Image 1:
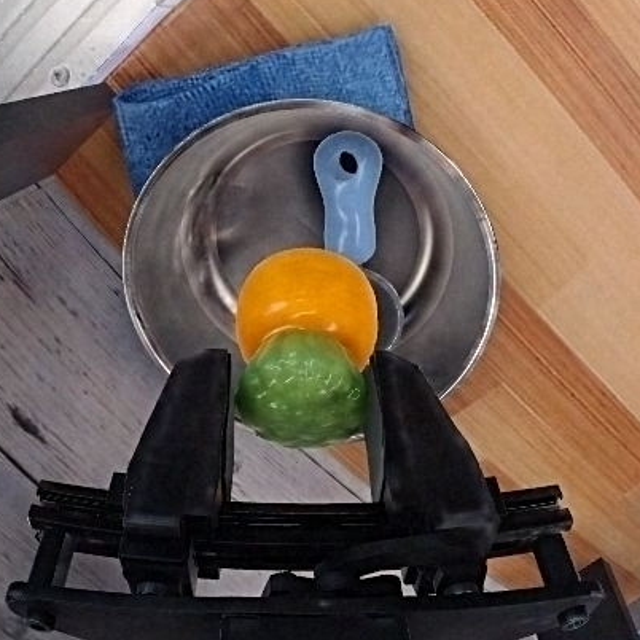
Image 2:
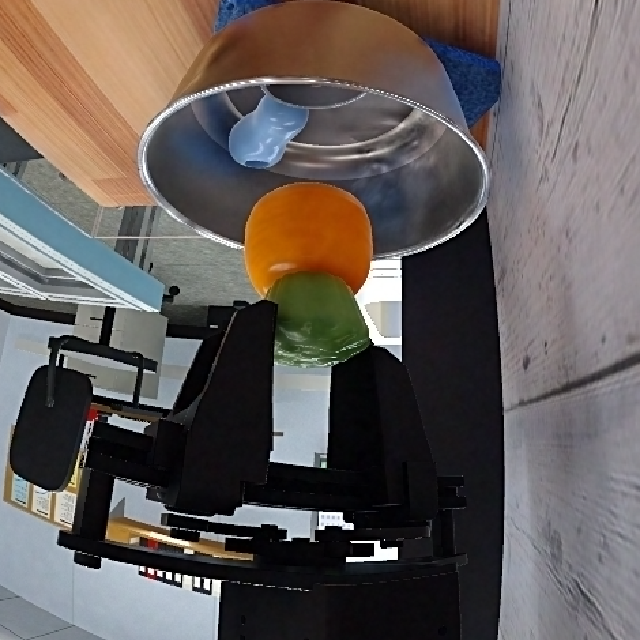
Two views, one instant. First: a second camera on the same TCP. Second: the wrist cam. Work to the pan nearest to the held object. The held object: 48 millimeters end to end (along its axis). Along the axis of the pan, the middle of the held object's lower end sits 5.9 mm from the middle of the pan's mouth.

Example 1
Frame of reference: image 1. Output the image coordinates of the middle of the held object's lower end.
x=307, y=295
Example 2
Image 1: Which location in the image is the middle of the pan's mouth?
x=309, y=290
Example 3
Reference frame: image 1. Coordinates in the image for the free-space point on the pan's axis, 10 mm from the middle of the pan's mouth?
x=306, y=304
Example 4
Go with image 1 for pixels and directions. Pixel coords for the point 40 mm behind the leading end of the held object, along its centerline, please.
x=305, y=395
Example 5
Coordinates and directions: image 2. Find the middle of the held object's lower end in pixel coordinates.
x=308, y=216
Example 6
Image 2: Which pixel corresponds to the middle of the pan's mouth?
x=310, y=199
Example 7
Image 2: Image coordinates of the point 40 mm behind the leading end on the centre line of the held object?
x=308, y=330
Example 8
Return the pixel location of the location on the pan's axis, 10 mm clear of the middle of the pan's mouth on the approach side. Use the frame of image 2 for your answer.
x=308, y=227
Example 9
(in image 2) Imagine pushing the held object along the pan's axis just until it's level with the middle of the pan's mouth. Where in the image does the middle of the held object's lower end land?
x=309, y=200
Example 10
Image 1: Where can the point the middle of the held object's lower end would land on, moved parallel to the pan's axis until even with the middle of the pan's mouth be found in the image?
x=309, y=287
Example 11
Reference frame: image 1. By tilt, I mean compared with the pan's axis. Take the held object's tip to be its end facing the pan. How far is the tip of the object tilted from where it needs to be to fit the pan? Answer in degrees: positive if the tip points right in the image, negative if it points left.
-6°
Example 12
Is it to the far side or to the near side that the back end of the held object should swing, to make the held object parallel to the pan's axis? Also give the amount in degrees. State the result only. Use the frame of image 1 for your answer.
Near side, 13°
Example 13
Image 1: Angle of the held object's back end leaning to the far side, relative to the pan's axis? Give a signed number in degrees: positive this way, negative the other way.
13
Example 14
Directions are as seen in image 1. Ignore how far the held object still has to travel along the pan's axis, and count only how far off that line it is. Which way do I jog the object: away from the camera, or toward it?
away
